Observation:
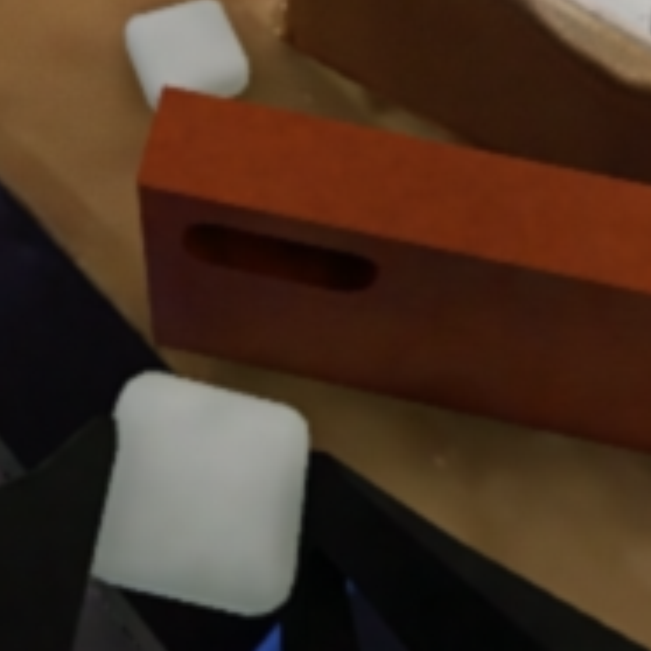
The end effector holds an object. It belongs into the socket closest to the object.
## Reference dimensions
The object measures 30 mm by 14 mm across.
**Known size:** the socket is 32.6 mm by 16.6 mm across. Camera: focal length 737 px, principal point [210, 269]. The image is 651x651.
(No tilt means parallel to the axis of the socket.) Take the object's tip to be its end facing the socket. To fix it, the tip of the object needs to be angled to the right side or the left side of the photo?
It needs to be angled to the right side.

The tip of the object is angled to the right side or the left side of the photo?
It is angled to the left side.

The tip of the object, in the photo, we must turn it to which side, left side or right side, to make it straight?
right

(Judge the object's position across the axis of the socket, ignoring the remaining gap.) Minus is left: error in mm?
-5.3 mm

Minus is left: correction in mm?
5.3 mm

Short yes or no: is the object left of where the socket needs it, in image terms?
Yes

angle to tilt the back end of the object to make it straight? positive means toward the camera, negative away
-11°

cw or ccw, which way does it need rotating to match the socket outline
ccw

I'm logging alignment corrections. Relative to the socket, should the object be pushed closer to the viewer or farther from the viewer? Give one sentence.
It should be pushed closer to the viewer.

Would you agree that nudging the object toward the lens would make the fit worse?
No
